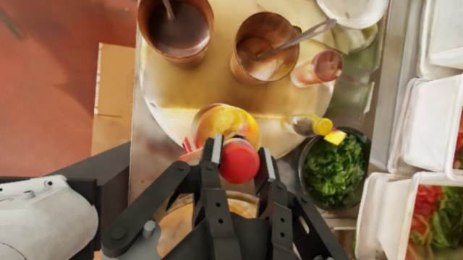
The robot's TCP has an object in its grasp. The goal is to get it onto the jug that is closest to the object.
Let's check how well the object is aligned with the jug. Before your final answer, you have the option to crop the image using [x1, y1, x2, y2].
[170, 100, 270, 200]
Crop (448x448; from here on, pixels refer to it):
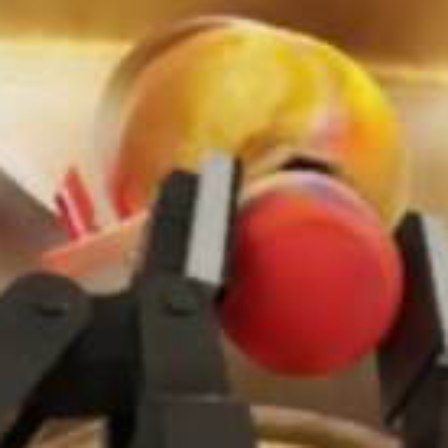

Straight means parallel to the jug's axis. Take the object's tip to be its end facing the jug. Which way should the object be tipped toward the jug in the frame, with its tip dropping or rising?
dropping

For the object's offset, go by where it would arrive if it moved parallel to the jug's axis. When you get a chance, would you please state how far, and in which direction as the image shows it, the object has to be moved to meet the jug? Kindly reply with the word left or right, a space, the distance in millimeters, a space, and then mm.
right 9.8 mm

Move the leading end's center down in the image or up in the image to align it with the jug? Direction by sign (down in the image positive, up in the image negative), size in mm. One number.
-2.6

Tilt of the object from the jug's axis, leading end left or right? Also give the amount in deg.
Right, 2°

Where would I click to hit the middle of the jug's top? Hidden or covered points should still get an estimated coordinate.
(305, 211)

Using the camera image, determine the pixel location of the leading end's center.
(293, 253)

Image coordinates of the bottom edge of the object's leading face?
(291, 334)

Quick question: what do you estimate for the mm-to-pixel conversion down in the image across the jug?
4.0

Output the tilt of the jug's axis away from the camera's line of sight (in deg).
15°

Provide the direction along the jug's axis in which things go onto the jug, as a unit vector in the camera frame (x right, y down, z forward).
[-0.17, -0.08, 0.98]

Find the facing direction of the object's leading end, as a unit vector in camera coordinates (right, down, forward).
[-0.13, -0.20, 0.97]

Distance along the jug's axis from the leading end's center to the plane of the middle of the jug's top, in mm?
Hard to tell from nearly end-on: roughly 17 to 40 mm. A look from the side would help.

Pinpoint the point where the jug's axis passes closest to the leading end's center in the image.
(340, 239)

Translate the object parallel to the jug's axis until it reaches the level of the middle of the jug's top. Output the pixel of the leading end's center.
(266, 223)
